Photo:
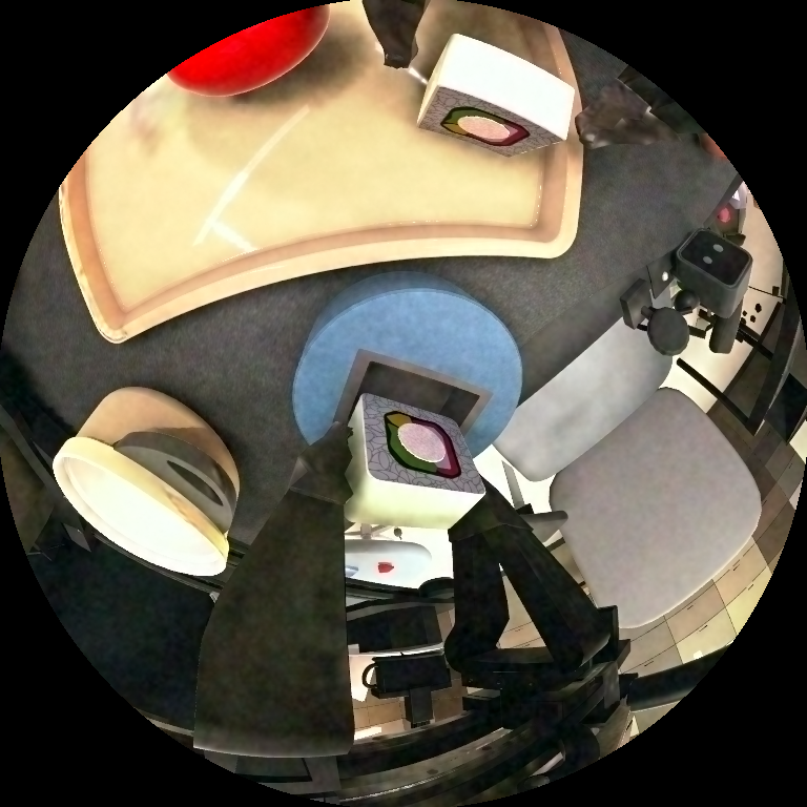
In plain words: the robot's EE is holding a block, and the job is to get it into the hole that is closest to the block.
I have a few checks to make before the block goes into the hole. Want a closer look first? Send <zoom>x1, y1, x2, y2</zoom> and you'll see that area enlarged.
<zoom>220, 290, 540, 610</zoom>
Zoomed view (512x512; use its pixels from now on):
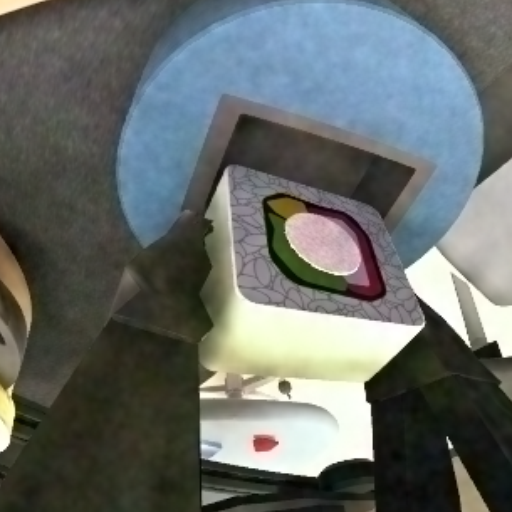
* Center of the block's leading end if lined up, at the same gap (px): (313, 197)
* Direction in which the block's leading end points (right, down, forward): [-0.15, -0.59, 0.79]

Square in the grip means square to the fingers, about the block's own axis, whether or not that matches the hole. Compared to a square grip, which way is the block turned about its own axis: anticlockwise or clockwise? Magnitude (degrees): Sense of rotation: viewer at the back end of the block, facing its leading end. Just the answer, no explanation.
5° anticlockwise

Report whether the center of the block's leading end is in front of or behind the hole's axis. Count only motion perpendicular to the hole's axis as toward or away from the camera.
Behind

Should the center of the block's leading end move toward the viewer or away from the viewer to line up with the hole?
Toward
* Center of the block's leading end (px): (286, 220)
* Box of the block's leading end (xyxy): [195, 161, 375, 265]
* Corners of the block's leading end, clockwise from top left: (227, 161), (375, 204), (332, 265), (195, 234)
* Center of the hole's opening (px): (311, 190)

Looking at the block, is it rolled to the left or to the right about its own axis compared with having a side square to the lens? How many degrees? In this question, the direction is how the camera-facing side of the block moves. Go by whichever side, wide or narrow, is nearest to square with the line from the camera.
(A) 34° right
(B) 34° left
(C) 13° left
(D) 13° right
A
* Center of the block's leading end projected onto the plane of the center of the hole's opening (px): (284, 213)
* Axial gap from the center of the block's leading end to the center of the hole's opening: 2.3 mm
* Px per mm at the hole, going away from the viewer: 3.5

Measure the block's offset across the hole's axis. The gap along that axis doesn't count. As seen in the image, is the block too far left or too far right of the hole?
Too far left

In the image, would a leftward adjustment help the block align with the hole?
No

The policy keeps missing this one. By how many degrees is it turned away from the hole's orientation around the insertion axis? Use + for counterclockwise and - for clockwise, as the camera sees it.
-2°

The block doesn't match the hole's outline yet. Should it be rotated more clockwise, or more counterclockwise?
It should be rotated more counterclockwise.
